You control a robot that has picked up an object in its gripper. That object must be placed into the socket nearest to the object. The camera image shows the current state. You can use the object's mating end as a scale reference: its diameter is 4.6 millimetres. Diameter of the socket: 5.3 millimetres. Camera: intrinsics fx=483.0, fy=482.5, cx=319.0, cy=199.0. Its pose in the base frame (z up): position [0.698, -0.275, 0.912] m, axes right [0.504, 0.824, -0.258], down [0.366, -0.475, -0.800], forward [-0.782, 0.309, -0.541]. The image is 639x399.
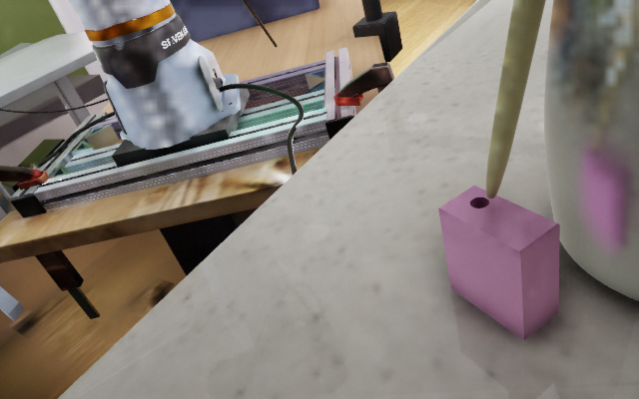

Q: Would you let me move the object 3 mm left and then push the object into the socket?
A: No. Swing the object's rear end 10° left and 14° away from the camera, pivoting on its lower end. Then make that move, and slide it straight in.
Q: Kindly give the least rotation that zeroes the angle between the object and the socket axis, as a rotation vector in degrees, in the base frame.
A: [-2, -16, 0]
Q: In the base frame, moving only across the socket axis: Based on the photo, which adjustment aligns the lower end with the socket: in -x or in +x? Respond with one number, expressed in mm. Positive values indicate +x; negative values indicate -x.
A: -2
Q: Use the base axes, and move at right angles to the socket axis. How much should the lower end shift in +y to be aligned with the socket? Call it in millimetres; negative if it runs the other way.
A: -2
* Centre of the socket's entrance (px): (479, 202)
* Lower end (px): (490, 196)
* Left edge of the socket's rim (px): (469, 203)
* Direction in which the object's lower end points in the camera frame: [0.14, 0.64, 0.75]
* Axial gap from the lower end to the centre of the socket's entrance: 2 mm
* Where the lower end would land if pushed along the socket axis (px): (491, 202)
